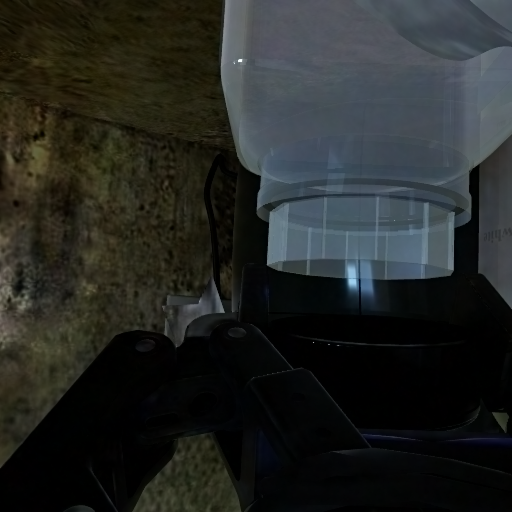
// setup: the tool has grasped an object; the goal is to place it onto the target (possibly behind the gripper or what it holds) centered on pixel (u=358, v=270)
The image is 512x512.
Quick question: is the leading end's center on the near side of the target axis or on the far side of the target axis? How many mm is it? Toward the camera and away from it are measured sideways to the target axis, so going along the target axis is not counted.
Hard to tell from this view: probably between 6 mm to the near side and 5 mm to the far side. A closer look or another angle would help.

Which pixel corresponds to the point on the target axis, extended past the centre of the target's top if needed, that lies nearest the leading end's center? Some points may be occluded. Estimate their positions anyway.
(356, 326)

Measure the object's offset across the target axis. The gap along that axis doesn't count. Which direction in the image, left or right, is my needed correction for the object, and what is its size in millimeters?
Left, 3 mm

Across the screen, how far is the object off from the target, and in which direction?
3 mm to the right

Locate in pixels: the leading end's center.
(369, 327)

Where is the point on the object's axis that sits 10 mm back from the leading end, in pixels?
(368, 365)

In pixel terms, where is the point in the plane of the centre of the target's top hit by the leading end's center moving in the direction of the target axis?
(371, 270)

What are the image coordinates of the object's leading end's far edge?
(369, 314)

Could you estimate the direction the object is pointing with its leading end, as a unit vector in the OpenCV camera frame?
[0.02, -1.00, -0.02]

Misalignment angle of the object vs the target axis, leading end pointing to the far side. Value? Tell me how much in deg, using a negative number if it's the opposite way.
-9

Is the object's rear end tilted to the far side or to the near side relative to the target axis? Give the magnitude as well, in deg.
9 degrees to the far side

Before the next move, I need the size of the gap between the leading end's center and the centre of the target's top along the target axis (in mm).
15
